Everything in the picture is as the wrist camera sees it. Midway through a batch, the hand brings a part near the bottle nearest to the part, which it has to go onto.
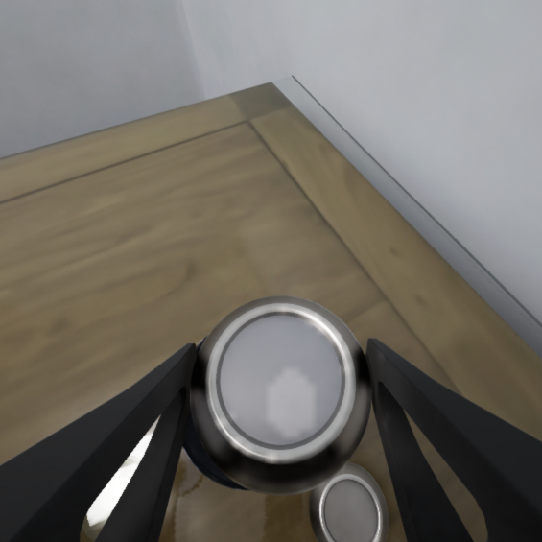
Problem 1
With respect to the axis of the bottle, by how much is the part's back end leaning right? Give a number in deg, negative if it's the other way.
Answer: 0
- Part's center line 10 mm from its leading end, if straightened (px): (280, 376)
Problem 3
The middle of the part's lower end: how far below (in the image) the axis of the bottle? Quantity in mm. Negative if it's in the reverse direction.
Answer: -3
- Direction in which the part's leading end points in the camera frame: [0.00, 0.62, 0.79]
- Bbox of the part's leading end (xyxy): [192, 301, 368, 495]
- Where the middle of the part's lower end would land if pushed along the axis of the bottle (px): (281, 382)
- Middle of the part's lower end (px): (280, 380)
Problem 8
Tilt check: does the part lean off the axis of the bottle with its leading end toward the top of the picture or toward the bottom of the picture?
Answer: Down
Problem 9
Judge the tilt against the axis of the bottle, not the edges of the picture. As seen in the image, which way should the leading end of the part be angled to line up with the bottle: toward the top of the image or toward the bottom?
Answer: top
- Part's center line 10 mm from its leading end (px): (280, 373)
